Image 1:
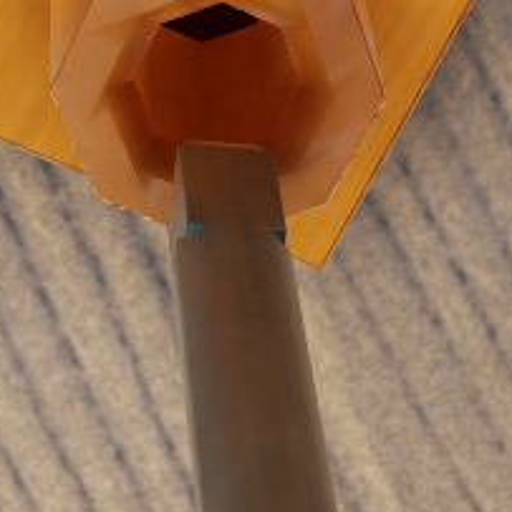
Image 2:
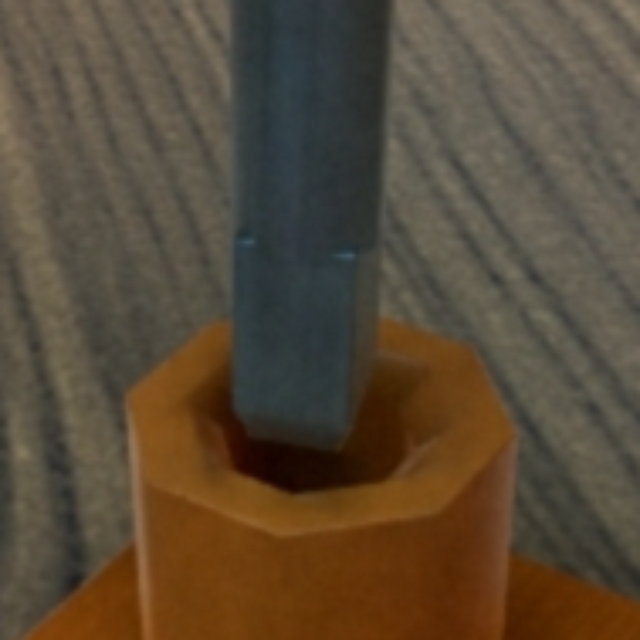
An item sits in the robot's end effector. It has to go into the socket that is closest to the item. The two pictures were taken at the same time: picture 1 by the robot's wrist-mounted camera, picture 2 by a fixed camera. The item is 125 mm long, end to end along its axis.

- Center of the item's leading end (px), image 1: [217, 174]
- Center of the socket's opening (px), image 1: [218, 94]
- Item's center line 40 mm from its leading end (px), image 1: [255, 437]
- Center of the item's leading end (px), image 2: [304, 421]
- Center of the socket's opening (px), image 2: [318, 410]
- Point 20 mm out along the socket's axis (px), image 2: [318, 157]
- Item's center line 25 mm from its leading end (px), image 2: [311, 82]
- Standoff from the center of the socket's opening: 3.2 mm
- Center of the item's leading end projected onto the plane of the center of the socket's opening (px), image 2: [305, 459]
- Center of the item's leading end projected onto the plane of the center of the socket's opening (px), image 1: [215, 157]
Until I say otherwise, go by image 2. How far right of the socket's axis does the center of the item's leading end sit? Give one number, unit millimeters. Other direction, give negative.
-0.9
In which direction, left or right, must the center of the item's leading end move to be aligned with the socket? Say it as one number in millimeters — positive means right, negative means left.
0.9
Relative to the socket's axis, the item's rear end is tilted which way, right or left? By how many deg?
Right, 1 deg
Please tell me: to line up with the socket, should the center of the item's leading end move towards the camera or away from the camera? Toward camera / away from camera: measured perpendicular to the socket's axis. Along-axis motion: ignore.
Away
